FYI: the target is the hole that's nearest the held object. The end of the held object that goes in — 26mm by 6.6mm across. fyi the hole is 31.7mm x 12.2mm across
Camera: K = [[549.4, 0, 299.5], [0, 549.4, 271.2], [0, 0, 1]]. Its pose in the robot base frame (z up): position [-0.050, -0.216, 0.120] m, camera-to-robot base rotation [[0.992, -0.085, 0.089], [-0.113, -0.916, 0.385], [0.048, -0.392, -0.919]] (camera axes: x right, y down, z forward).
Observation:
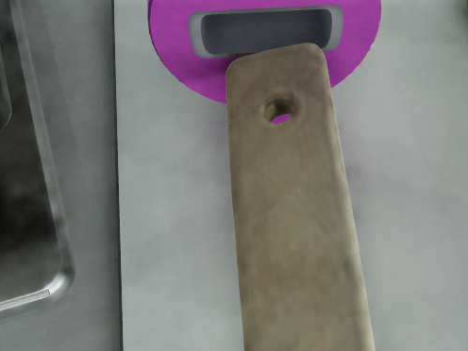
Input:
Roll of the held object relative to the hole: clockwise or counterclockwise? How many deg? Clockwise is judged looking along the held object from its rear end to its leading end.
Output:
12.8° counterclockwise
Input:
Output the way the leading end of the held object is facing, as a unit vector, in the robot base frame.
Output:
[0.01, 1.00, -0.01]
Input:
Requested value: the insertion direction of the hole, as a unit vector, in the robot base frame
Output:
[0.00, 1.00, 0.00]
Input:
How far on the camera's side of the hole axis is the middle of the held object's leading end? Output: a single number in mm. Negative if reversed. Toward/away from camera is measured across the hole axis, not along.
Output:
-7.4
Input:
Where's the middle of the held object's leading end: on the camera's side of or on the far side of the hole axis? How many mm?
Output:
7.4 mm to the far side
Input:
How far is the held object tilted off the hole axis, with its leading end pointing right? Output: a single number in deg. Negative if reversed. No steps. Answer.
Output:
0.4
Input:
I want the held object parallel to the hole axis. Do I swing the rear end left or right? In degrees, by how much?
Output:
0.4° right
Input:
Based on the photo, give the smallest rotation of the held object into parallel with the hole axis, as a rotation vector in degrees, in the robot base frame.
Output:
[1, 0, 1]
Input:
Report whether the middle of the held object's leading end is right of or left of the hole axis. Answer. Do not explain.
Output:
right
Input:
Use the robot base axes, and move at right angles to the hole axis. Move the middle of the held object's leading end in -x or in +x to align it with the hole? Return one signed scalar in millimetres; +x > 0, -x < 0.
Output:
-1.7
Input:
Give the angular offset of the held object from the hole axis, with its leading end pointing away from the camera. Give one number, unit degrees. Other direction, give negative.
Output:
0.8
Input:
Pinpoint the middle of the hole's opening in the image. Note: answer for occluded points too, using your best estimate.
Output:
(267, 32)
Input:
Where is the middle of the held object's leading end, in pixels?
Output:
(274, 55)
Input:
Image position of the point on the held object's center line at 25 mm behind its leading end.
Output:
(283, 134)
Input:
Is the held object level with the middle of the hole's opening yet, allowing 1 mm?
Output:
yes
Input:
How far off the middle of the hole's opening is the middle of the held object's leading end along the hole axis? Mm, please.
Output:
0.1 mm
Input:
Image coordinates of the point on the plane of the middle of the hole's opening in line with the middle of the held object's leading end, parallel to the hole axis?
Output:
(274, 54)
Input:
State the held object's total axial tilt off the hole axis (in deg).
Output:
0.9
